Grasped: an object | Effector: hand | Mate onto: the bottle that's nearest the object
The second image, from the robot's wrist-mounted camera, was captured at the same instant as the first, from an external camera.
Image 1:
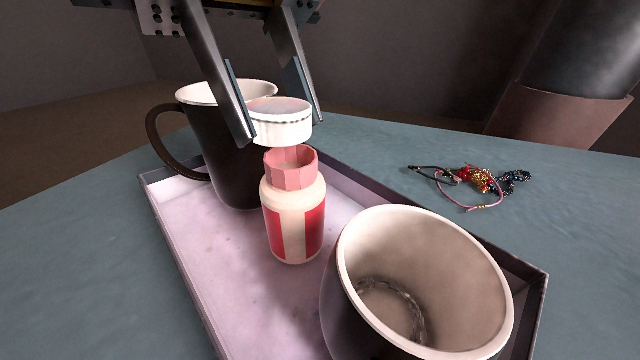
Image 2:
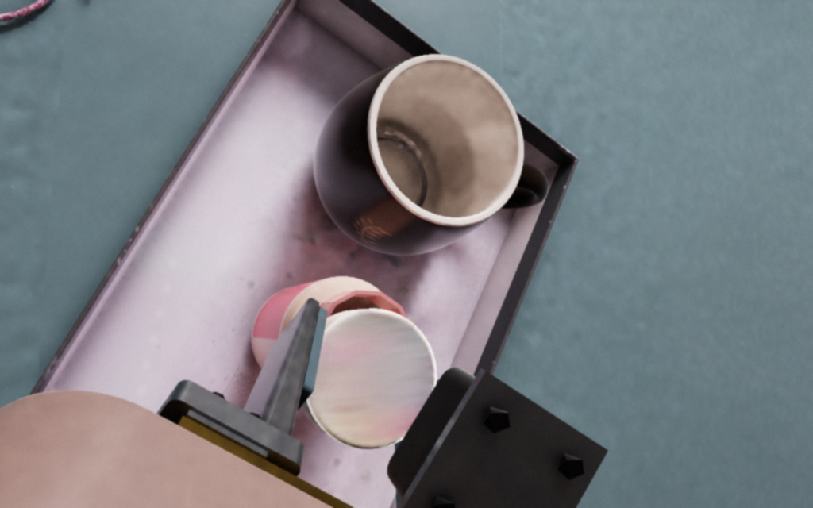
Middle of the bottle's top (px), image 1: (290, 155)
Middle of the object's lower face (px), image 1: (280, 134)
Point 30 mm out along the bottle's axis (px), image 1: (287, 109)
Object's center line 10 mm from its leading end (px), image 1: (279, 119)
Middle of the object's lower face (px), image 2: (356, 373)
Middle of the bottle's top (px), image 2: (366, 340)
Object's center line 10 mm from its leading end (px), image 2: (365, 376)
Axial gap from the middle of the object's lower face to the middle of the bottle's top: 10 mm
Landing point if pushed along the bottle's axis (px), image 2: (346, 371)
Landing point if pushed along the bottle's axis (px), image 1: (281, 147)
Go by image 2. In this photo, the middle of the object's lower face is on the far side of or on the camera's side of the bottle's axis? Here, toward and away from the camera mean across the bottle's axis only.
Camera's side
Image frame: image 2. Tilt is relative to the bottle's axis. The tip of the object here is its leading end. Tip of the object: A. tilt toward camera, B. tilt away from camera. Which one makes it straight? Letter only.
A
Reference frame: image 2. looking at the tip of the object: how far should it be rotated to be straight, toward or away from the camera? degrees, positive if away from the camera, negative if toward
-2°
